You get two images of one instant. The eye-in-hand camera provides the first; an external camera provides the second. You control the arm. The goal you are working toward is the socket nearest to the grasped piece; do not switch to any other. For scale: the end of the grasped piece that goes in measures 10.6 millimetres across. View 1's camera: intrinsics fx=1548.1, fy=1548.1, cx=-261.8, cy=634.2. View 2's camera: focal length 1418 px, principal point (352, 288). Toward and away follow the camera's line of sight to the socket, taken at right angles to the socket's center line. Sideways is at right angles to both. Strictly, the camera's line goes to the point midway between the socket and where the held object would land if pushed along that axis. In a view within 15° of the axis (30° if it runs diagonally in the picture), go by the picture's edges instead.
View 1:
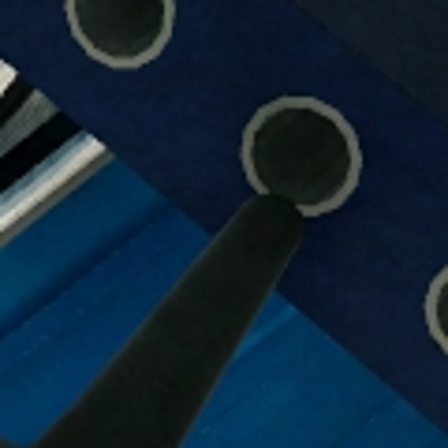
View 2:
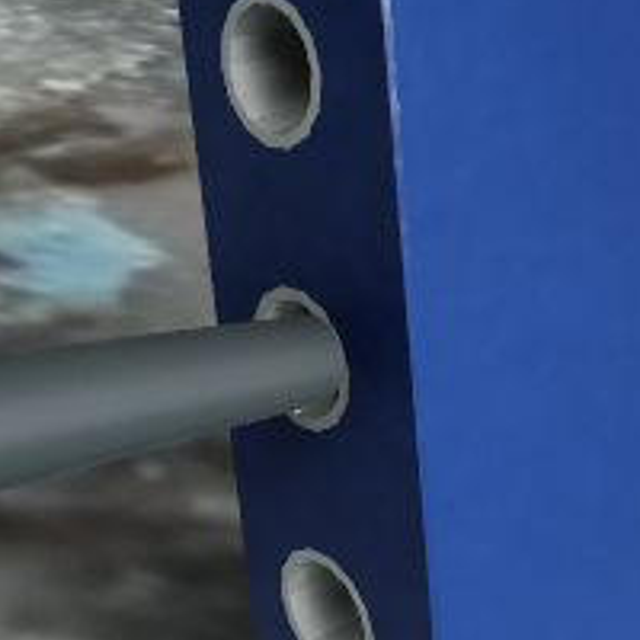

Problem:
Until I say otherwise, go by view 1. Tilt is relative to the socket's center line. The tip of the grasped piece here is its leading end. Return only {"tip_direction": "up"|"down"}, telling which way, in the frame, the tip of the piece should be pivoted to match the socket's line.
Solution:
{"tip_direction": "down"}

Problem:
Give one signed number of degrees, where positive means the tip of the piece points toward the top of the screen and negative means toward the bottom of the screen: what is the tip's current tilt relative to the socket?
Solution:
7

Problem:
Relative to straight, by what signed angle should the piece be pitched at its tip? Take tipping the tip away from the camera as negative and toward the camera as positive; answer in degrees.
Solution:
+3°

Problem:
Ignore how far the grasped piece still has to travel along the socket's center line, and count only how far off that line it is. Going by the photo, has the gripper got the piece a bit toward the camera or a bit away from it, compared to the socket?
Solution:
A bit away from the camera, 5.9 mm.

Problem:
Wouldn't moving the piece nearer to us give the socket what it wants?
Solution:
Yes

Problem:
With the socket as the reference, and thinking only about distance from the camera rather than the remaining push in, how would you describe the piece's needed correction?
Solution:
Closer to the camera

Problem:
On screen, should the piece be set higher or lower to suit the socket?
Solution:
higher
